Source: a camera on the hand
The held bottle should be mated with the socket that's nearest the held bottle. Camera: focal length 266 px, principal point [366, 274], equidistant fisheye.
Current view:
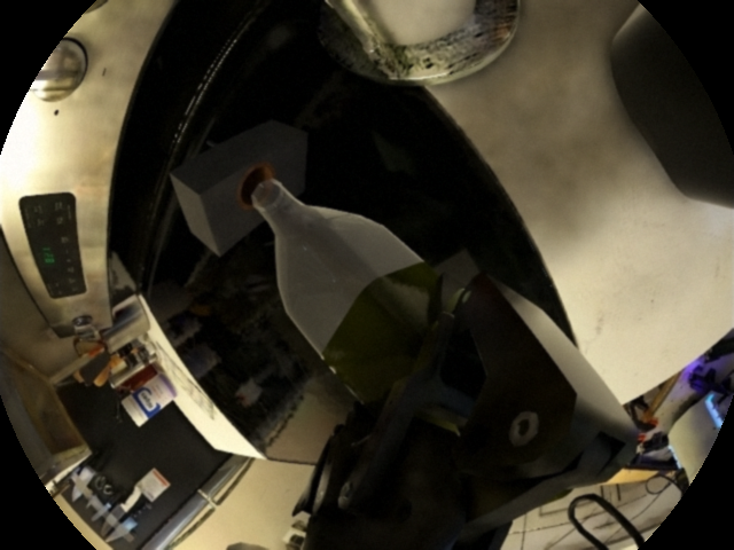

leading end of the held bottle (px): [266, 194]
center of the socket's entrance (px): [257, 186]
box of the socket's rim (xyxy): [240, 166, 272, 205]
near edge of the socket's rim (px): [245, 179]
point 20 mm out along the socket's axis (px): [276, 197]
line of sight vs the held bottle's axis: 42.3°
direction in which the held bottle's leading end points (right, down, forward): [-0.67, -0.66, 0.34]
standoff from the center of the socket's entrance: 9 mm
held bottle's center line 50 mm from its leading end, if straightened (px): [320, 226]
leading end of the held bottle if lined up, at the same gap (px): [265, 191]
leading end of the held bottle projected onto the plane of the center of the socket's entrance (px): [258, 189]
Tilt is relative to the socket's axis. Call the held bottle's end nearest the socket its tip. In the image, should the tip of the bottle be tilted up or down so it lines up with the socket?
down
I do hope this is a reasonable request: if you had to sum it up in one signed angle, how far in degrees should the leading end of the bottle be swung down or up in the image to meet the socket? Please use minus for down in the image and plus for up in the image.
-10.8°
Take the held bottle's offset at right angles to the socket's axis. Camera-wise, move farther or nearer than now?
Nearer
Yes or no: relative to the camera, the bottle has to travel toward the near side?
Yes
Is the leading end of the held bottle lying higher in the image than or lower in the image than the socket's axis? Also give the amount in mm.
lower, 1 mm
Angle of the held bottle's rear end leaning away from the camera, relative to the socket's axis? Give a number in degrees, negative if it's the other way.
-12.2
